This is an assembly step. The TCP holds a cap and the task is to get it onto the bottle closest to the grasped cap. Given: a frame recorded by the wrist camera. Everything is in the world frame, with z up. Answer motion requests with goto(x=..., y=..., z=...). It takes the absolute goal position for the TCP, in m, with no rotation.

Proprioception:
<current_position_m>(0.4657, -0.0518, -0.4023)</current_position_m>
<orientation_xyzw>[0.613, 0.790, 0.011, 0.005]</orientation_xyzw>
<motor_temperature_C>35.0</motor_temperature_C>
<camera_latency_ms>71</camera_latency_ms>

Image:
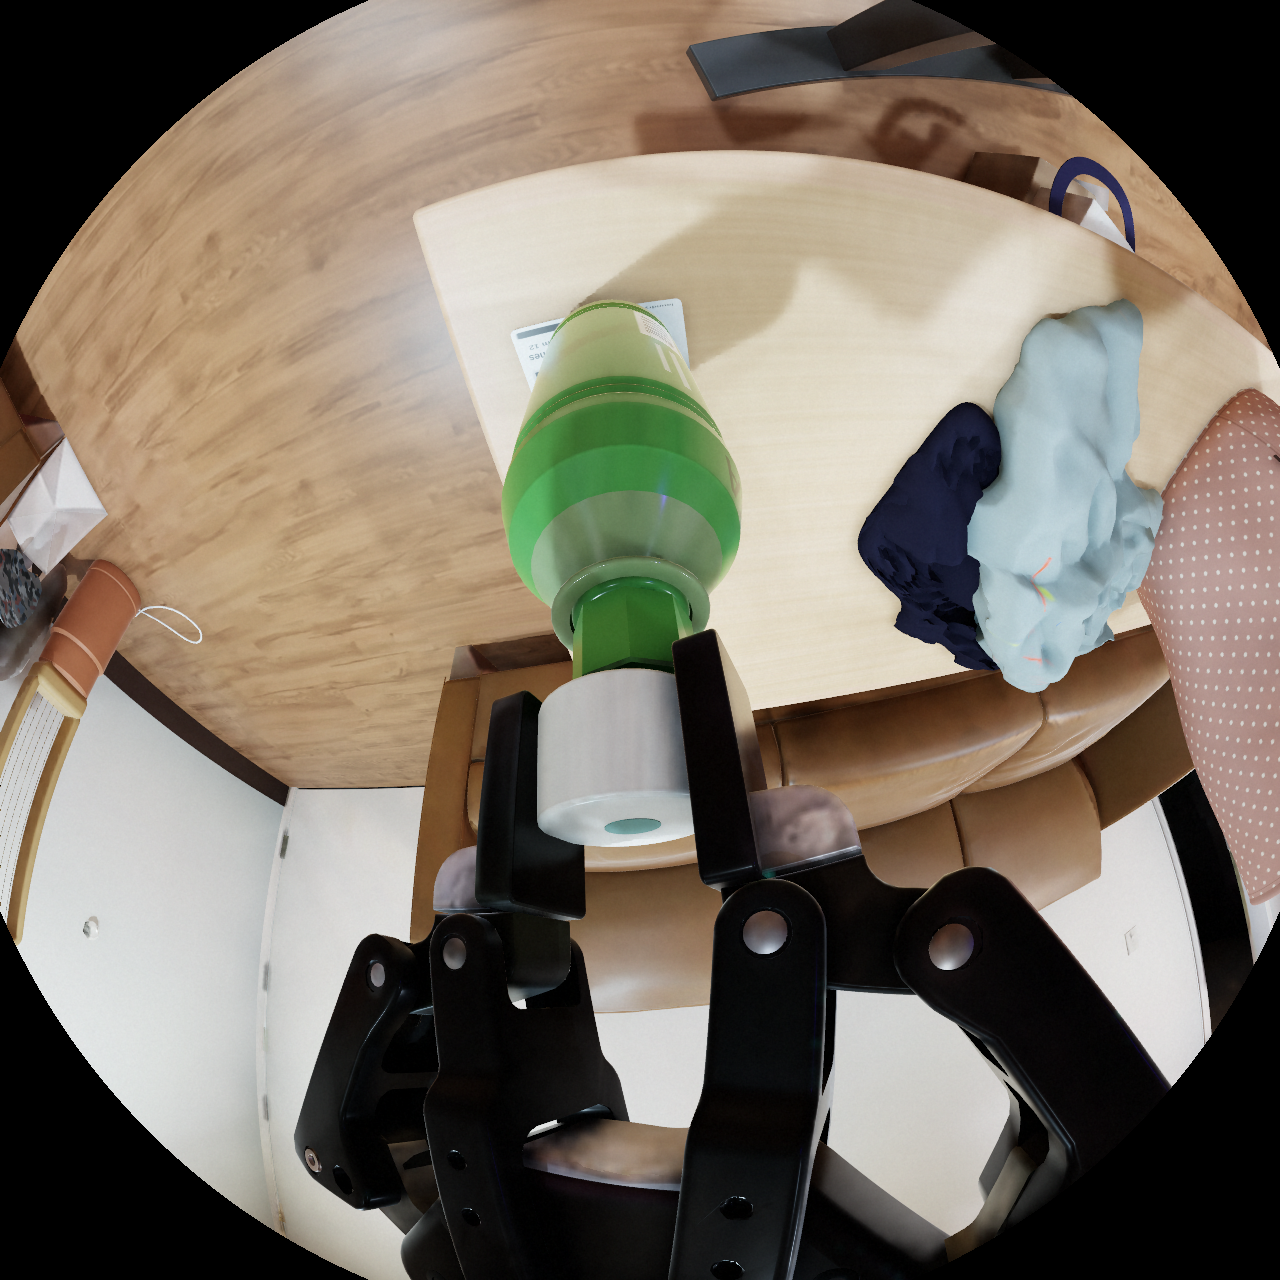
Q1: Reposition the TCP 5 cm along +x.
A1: goto(x=0.5157, y=-0.0518, z=-0.4023)

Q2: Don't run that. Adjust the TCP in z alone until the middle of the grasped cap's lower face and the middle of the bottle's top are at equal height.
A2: goto(x=0.4657, y=-0.0518, z=-0.4073)
